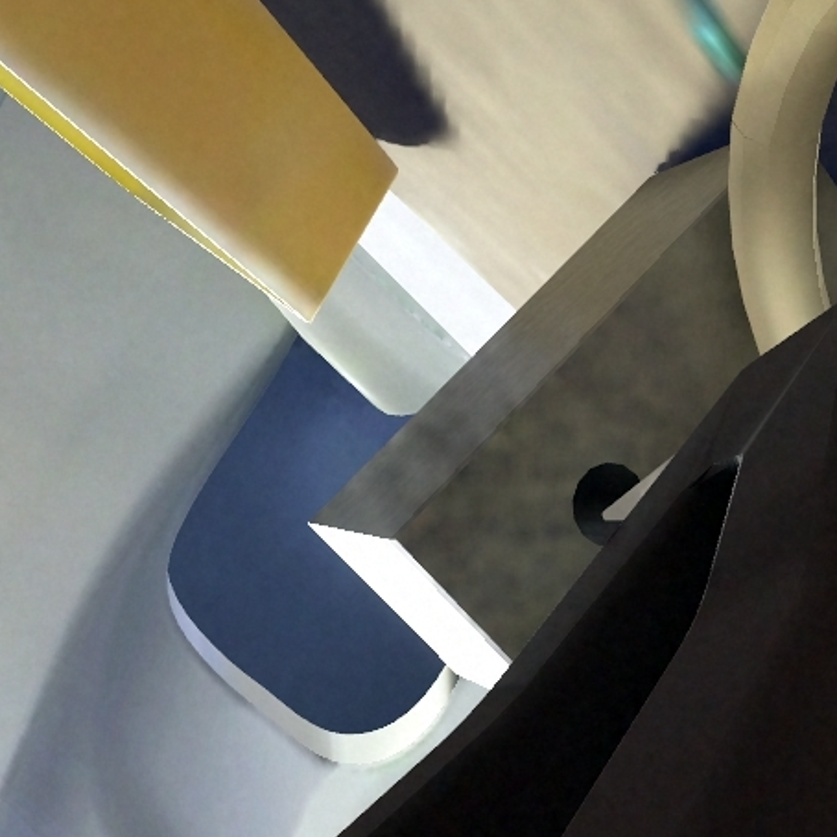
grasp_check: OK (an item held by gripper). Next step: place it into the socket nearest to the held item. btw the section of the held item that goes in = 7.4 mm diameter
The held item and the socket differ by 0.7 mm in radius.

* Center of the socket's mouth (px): (610, 504)
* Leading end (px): (606, 515)
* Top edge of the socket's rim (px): (613, 462)
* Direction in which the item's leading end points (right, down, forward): [-0.42, 0.17, 0.89]
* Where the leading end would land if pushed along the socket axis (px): (593, 514)
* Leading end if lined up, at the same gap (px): (624, 505)

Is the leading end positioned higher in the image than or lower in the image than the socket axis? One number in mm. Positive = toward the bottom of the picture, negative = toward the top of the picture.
+1.1

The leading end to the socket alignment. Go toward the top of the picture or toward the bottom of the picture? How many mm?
1.1 mm up

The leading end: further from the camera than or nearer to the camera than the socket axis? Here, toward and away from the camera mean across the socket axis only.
Nearer

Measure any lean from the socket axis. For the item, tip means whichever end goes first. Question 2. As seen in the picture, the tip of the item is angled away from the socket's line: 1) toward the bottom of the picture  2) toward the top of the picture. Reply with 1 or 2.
1
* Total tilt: 12.3°
